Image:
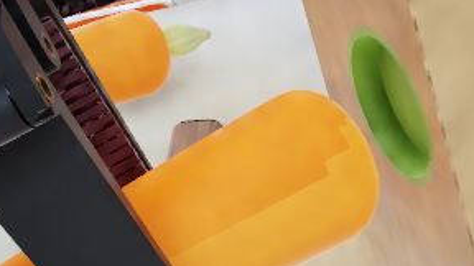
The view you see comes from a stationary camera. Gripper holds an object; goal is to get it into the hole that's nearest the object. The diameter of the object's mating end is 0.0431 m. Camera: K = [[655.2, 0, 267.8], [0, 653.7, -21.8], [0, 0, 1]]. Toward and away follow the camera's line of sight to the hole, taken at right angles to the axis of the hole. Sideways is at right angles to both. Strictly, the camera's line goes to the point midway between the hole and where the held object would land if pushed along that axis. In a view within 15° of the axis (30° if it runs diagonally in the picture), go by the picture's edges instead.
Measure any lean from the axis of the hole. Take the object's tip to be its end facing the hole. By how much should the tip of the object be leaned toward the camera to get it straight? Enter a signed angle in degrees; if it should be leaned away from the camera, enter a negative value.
-6°
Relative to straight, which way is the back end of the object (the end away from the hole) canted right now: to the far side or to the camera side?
Far side
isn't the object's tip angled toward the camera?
yes
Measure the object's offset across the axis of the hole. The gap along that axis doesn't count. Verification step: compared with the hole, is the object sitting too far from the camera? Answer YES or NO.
YES
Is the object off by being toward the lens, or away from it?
Away from the lens, 5.6 mm.
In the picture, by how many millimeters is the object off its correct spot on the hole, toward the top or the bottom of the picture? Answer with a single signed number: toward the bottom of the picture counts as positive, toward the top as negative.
+6.7 mm
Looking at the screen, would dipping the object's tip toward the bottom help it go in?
Yes
